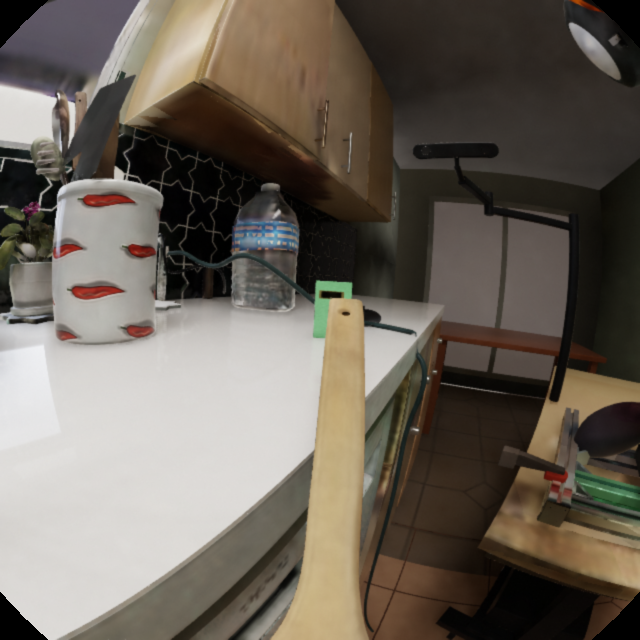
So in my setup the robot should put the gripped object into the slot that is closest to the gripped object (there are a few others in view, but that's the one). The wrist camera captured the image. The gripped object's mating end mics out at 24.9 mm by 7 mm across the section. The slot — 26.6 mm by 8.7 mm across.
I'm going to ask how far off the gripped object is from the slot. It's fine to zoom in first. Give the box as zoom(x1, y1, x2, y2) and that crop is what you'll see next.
zoom(280, 250, 400, 370)
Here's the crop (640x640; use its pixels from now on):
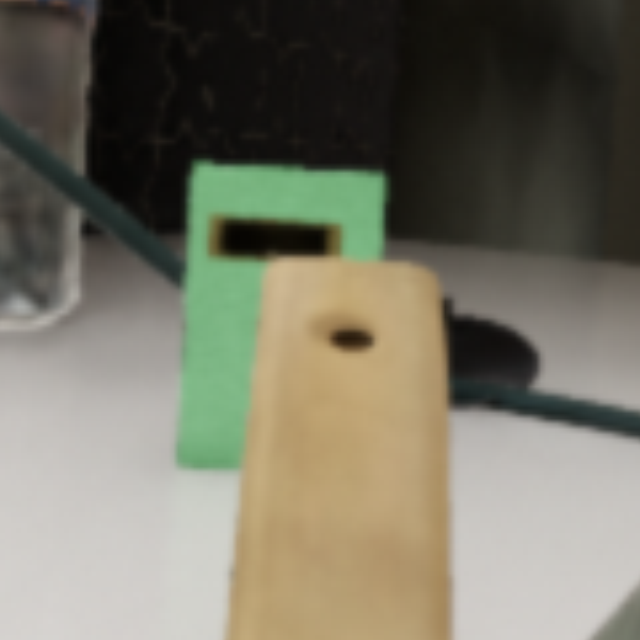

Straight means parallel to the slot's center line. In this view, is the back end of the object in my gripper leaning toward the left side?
Yes

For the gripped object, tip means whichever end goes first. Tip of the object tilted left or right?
Right

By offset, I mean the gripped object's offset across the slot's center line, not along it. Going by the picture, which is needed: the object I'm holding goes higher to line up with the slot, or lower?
lower

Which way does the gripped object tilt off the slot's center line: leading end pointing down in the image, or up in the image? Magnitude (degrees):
Up, 25 degrees

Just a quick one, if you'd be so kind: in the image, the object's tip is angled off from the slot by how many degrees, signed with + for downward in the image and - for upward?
-25°

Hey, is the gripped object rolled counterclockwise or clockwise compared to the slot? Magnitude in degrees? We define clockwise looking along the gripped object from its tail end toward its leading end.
Counterclockwise, 3 degrees
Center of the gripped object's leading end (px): x=350, y=276
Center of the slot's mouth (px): x=275, y=239
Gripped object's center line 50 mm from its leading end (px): x=344, y=488
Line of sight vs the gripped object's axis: 29 degrees
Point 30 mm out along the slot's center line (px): x=284, y=247
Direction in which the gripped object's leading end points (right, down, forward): [0.09, -0.55, 0.83]

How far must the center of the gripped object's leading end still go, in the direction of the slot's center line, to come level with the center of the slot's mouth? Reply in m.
Hard to tell when looking along the axis: probably 0.1370 to 0.1760 m. A side view would settle it.
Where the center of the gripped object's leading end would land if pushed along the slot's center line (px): x=276, y=225
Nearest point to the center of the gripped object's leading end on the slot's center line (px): x=348, y=301
